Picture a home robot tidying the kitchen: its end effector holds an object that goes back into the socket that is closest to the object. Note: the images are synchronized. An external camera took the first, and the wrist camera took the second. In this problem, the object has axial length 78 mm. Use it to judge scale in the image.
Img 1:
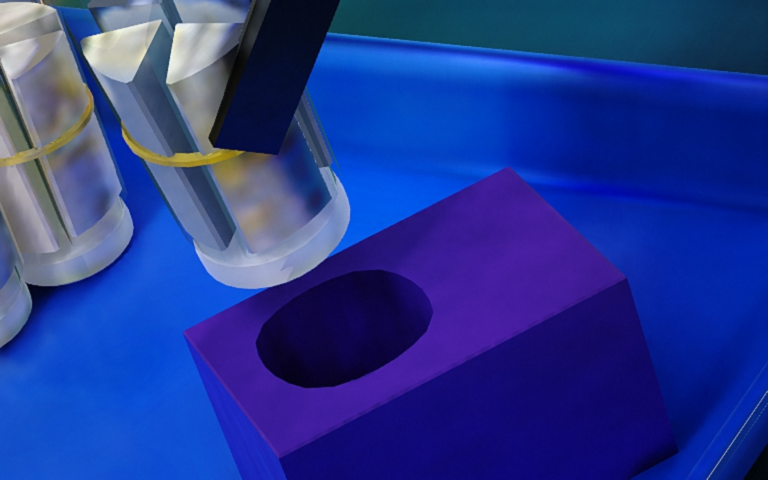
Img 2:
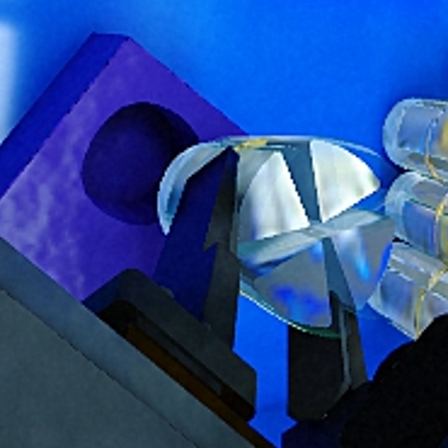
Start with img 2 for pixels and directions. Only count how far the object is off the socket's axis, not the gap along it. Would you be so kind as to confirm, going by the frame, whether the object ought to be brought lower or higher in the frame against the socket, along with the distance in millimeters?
Higher, 9.3 mm

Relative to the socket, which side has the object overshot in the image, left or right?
Right

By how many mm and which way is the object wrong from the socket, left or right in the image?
16.3 mm right

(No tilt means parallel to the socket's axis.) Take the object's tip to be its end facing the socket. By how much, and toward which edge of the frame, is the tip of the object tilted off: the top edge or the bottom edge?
8° toward the bottom edge

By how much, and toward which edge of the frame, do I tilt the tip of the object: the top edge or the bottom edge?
8° toward the top edge

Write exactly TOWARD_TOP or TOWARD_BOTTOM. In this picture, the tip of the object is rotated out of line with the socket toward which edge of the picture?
TOWARD_BOTTOM
